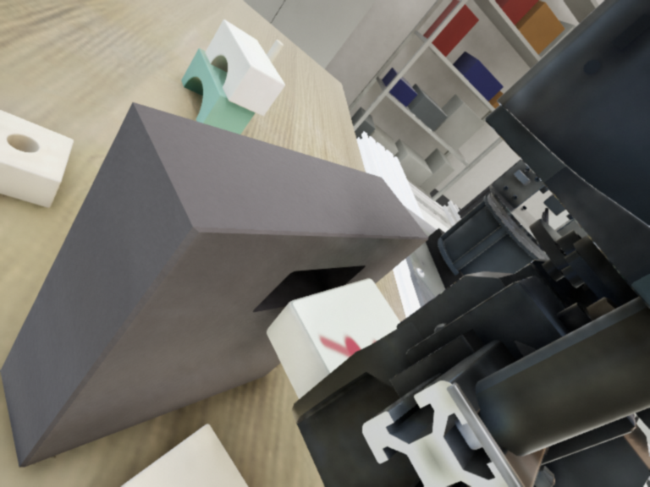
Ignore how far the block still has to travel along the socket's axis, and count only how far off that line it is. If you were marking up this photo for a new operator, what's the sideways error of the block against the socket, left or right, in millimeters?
Left, 0.8 mm

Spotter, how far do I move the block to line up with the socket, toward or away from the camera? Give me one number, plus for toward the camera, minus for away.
+3.5 mm
